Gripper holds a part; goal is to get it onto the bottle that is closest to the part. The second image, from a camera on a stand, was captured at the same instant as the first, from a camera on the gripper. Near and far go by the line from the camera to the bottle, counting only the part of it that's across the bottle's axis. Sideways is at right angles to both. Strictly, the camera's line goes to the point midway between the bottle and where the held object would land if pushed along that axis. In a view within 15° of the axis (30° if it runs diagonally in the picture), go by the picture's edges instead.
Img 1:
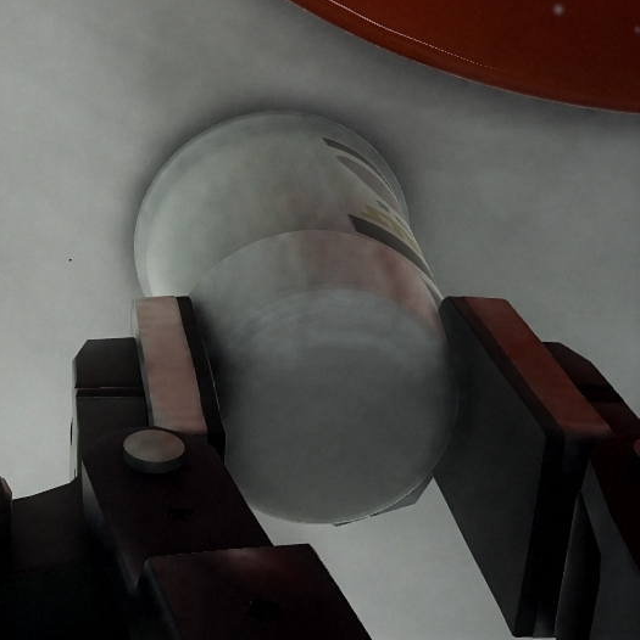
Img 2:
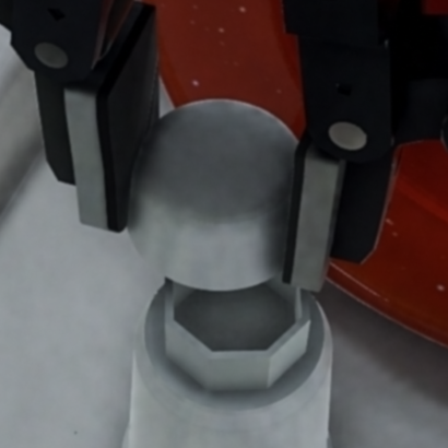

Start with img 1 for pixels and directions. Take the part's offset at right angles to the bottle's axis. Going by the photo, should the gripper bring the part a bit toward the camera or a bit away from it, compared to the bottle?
A bit away from the camera, 14.4 mm.
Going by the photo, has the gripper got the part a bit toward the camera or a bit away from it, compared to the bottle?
A bit toward the camera, 14.4 mm.
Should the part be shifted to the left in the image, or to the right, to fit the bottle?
It should be shifted to the right.
